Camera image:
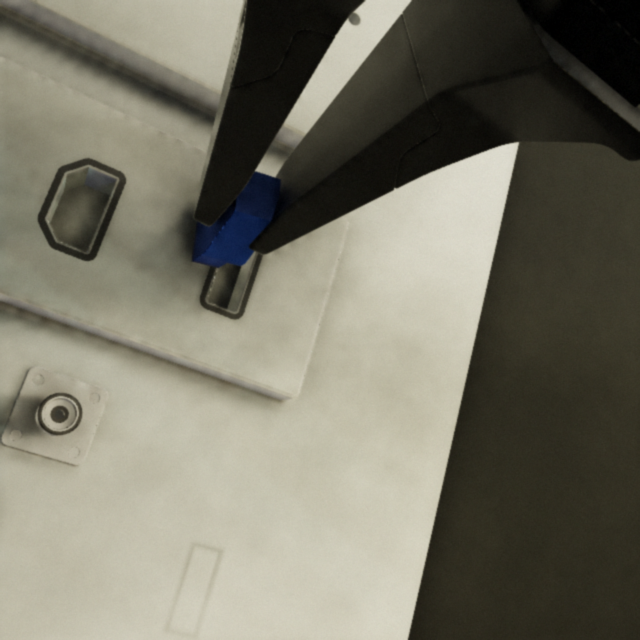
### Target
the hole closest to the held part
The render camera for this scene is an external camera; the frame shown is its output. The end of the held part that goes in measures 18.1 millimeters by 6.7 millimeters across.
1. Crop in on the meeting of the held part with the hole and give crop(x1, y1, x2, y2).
crop(70, 140, 330, 400)
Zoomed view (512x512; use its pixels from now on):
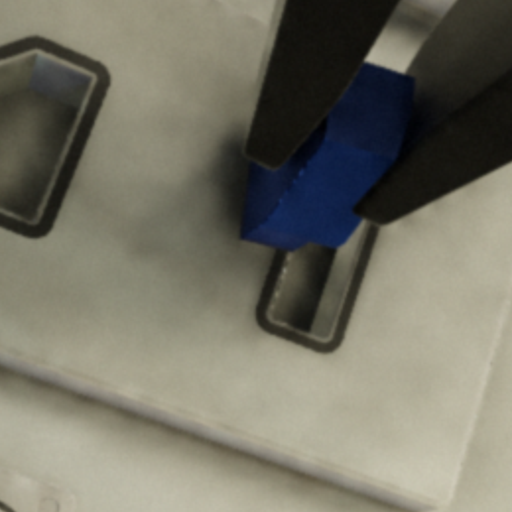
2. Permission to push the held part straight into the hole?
Not yet. Swing the held part's back end 8° left, pivoting on its leading end. Turn it 11° clockwise, as seen from its back end. Shift the held part 7 mm right and 9 mm down in the image. Then push it straight in.
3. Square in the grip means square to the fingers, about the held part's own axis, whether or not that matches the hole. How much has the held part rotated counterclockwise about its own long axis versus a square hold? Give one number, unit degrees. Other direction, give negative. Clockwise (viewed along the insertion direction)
12
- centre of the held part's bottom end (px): [275, 173]
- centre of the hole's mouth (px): [323, 255]
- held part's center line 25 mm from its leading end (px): [368, 109]
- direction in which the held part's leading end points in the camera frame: [-0.52, 0.15, 0.84]
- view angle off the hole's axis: 21°
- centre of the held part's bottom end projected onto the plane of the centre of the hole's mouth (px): [269, 180]
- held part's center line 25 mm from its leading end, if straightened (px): [338, 105]
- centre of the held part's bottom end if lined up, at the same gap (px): [330, 249]
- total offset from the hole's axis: 11 mm
